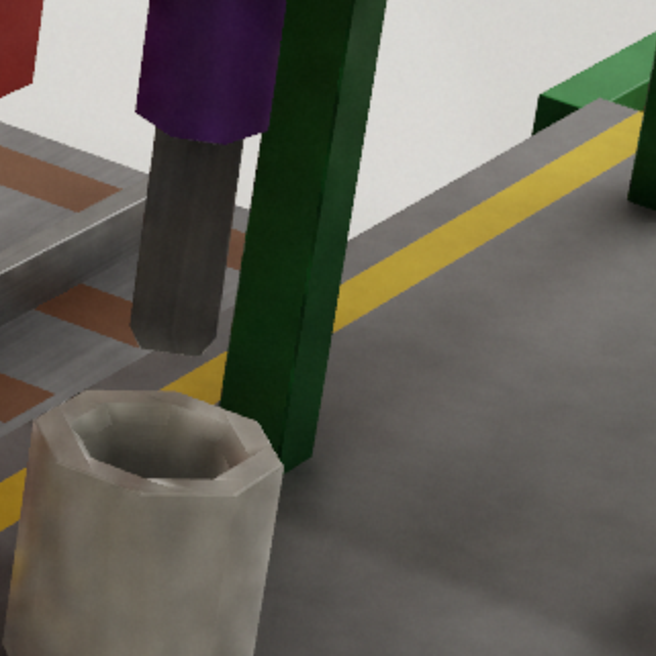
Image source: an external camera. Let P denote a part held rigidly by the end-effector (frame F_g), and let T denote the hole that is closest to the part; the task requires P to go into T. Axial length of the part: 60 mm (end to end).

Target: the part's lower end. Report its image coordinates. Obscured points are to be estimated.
[172, 339]

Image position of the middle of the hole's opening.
[158, 440]

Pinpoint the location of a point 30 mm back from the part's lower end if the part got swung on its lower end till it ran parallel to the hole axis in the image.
[217, 36]

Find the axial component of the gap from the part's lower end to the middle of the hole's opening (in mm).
11 mm

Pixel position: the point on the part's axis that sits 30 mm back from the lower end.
[211, 52]

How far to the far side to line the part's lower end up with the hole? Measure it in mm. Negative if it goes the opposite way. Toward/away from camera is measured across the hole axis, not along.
1

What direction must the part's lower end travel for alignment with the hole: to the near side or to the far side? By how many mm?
far side, 1 mm

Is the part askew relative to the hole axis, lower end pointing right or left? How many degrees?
right, 1 degree

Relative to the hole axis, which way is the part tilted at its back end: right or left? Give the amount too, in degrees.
left, 1 degree

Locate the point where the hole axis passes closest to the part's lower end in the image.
[174, 336]

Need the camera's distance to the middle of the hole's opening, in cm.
46.8 cm

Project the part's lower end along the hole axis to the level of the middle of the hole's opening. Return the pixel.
[156, 443]

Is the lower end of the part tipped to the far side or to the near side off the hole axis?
far side

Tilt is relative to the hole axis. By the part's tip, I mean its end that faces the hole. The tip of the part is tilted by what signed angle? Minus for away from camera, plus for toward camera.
-7°

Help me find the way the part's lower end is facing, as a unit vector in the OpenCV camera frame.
[-0.11, 0.84, 0.53]

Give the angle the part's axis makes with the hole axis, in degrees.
7 degrees

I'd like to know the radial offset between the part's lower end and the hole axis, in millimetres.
1 mm
